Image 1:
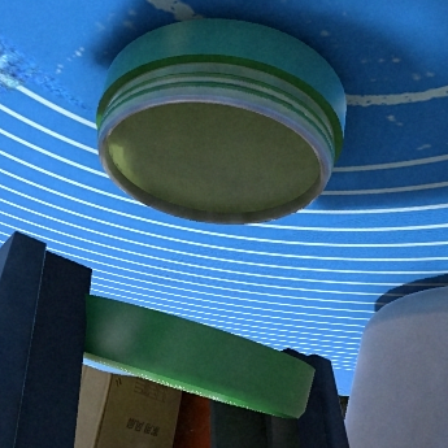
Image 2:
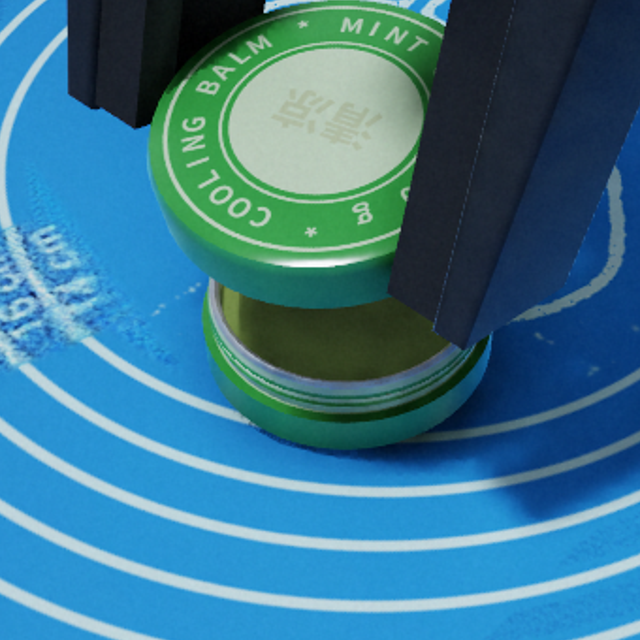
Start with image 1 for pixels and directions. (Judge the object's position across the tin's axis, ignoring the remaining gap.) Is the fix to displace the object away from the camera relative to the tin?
No
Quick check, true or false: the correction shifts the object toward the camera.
True
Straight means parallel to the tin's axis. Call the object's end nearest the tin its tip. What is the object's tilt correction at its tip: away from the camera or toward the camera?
The tip needs 8° away from the camera.
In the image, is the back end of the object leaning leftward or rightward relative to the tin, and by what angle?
Leftward, 6°
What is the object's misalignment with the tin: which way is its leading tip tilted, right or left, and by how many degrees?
Right, 6 degrees
